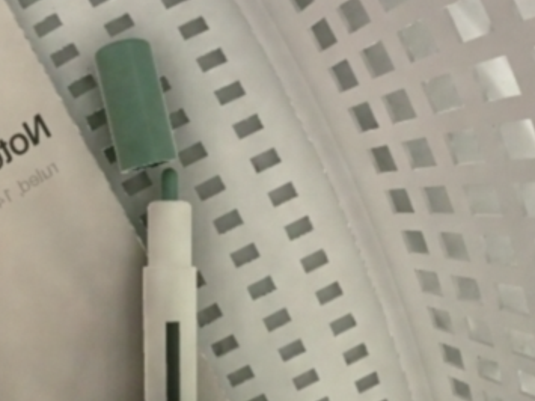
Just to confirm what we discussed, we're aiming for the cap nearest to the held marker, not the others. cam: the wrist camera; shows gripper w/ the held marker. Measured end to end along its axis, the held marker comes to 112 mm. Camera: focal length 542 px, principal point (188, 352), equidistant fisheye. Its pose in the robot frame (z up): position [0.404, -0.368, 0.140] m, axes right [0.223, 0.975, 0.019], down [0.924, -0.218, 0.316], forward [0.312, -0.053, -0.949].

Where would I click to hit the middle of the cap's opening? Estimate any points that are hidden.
(149, 165)

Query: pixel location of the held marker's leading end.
(169, 168)

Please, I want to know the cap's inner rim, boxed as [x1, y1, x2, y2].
[128, 160, 171, 171]

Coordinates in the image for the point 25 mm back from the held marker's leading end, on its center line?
(169, 275)

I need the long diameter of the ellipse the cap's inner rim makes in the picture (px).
44 px

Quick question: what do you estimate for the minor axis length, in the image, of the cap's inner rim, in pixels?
3 px

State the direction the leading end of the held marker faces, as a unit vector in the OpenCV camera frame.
[0.00, -0.98, -0.19]

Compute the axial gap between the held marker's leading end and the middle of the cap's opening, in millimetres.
1.6 mm

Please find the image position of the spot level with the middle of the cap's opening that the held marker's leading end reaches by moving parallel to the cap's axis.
(167, 161)

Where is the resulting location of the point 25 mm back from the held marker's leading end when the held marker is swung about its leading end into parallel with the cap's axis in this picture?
(193, 271)

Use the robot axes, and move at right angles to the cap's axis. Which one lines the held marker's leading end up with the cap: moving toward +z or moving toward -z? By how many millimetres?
Unclear from this view: somewhere between 12.0 mm -z and 5.0 mm +z. A closer look or another angle would help.

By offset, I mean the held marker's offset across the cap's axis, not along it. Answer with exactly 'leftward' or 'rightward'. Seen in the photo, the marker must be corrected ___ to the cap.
leftward

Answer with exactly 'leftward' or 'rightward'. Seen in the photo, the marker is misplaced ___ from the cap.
rightward

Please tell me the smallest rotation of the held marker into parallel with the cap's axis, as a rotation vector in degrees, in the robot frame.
[-1, 5, 13]

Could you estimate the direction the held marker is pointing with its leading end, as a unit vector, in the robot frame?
[-0.97, 0.22, -0.13]

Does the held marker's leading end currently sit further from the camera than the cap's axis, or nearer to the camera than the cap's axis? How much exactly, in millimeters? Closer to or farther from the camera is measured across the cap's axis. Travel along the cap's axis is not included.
Hard to tell from this view: probably between 12.0 mm nearer and 7.0 mm further. I'd look again from closer, or from another side.

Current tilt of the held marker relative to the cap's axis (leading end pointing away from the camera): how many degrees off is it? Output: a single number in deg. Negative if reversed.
5

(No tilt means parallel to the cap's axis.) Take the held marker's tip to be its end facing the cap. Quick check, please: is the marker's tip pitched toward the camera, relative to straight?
No

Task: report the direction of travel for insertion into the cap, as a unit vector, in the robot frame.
[-1.00, 0.00, -0.04]

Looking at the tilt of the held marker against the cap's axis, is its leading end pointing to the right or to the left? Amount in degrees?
Right, 13°
